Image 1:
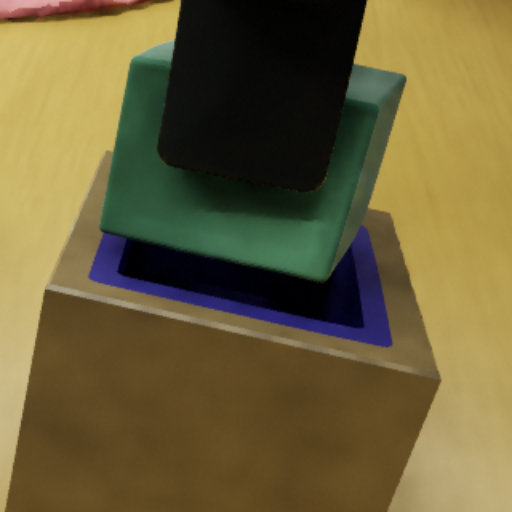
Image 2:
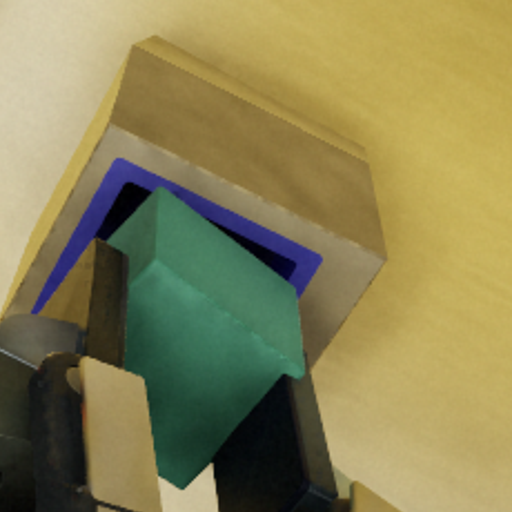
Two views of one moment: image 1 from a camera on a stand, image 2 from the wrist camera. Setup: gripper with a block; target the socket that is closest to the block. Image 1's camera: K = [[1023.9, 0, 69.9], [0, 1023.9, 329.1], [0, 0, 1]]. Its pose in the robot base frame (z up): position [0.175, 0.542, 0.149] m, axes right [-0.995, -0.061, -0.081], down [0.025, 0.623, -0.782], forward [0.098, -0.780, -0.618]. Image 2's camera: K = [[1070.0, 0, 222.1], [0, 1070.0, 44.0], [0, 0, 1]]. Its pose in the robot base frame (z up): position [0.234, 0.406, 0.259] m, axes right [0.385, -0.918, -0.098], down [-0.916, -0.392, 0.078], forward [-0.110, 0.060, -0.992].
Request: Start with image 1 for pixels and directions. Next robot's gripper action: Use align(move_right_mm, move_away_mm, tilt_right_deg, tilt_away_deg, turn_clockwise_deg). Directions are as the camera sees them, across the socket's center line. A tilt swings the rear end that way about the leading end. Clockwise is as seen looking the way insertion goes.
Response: align(1.7, 0.6, 3, -4, -14)

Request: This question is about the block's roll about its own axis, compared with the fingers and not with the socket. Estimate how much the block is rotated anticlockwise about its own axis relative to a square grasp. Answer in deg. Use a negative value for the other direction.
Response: -8
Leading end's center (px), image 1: (237, 231)
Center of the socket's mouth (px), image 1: (243, 249)
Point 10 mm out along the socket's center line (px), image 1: (260, 190)
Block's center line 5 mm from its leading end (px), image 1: (244, 200)
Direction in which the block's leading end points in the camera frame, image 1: [-0.14, 0.90, 0.42]
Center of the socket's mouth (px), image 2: (173, 293)
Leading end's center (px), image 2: (173, 294)
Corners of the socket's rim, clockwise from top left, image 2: (126, 179), (303, 264), (215, 397), (46, 320)
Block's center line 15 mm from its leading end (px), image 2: (174, 343)
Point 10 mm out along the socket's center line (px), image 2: (168, 324)
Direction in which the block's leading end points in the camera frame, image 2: [-0.05, -0.35, 0.93]
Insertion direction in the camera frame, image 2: [0.03, -0.36, 0.93]
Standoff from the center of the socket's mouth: 3.0 mm
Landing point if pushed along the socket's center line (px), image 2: (175, 285)
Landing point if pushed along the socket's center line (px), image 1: (232, 248)
